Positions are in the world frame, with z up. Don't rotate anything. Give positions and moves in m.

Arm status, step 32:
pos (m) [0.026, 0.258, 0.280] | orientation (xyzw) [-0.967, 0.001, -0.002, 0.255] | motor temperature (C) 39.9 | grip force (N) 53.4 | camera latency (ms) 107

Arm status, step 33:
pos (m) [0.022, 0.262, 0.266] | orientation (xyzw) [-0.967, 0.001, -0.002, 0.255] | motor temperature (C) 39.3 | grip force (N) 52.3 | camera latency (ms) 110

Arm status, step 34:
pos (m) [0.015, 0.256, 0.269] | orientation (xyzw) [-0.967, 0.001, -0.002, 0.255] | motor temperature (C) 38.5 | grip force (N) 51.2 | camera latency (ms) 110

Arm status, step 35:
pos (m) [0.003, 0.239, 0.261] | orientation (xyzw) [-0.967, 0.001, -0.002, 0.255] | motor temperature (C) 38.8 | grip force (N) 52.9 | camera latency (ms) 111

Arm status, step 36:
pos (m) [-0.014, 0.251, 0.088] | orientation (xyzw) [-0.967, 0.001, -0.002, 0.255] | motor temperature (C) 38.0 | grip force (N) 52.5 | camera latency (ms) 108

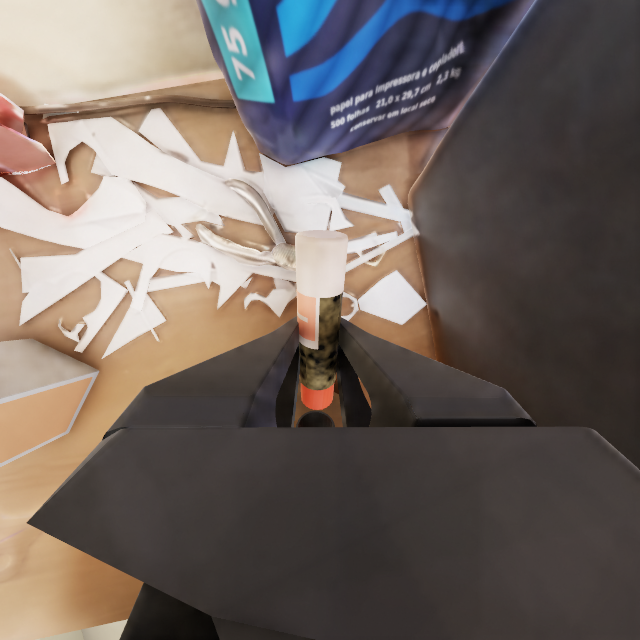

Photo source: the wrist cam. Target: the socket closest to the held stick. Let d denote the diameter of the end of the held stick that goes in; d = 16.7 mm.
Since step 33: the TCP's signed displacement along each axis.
[-0.036, -0.011, -0.178]
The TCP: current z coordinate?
0.088 m
